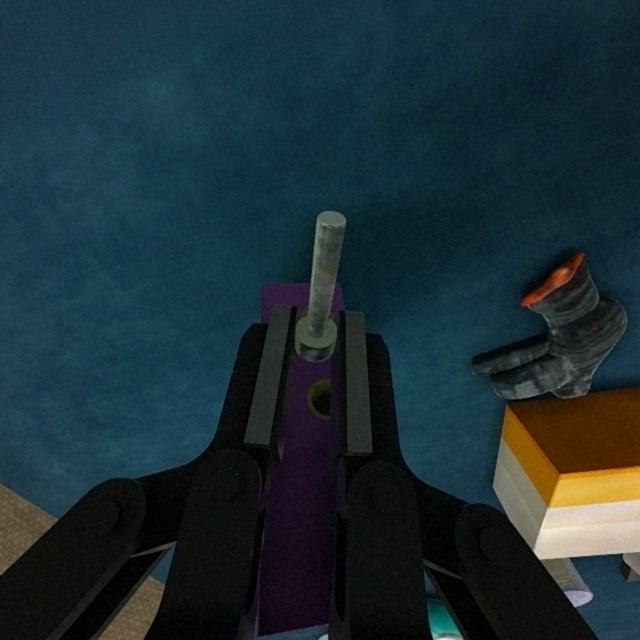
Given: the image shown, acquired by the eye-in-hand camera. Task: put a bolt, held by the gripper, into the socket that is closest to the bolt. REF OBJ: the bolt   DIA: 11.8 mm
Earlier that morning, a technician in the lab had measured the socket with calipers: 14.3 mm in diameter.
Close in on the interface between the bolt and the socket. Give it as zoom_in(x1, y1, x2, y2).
zoom_in(180, 200, 480, 500)
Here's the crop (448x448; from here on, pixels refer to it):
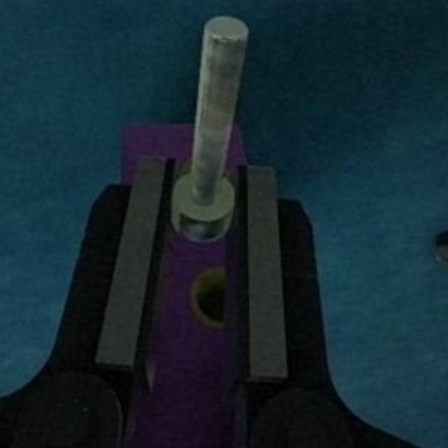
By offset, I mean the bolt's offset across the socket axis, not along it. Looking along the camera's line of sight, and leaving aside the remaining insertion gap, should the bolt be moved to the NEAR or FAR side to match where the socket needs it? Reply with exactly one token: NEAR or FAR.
FAR
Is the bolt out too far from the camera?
No
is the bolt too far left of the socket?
yes
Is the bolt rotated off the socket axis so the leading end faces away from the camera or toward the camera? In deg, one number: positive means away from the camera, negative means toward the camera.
0
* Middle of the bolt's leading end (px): (201, 217)
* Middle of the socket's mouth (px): (222, 296)
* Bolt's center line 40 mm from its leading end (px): (225, 38)
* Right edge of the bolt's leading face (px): (230, 224)
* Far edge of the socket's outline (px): (227, 272)
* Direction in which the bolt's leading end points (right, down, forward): [-0.09, 0.64, 0.76]
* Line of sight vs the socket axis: 26°
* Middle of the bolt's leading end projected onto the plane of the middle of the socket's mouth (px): (189, 297)
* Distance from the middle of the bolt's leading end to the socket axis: 9 mm
